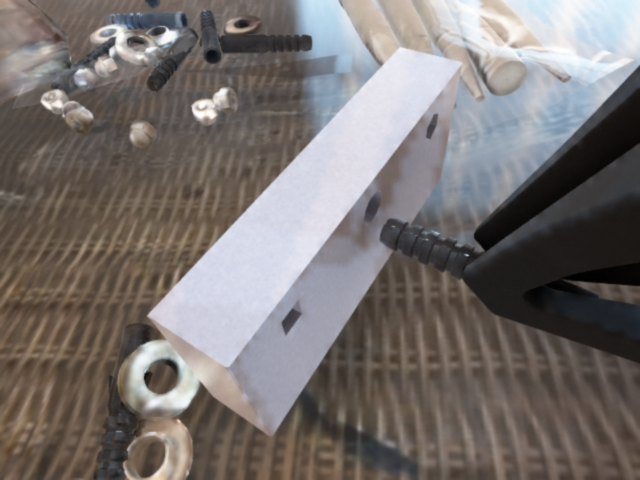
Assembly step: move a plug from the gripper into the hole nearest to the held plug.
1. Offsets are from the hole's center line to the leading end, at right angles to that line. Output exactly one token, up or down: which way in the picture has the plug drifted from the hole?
down
